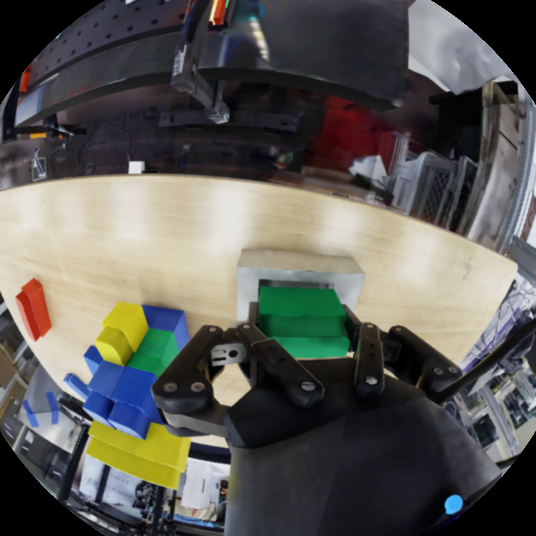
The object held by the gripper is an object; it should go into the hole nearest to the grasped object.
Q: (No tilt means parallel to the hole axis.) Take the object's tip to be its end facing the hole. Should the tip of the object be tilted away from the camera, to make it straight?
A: No
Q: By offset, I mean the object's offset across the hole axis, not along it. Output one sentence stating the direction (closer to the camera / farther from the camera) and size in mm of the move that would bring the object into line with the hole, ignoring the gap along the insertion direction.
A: Move it 2 mm closer to the camera.
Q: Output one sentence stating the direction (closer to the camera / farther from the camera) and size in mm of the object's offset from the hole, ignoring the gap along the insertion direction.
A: The object is 2 mm farther from the camera.
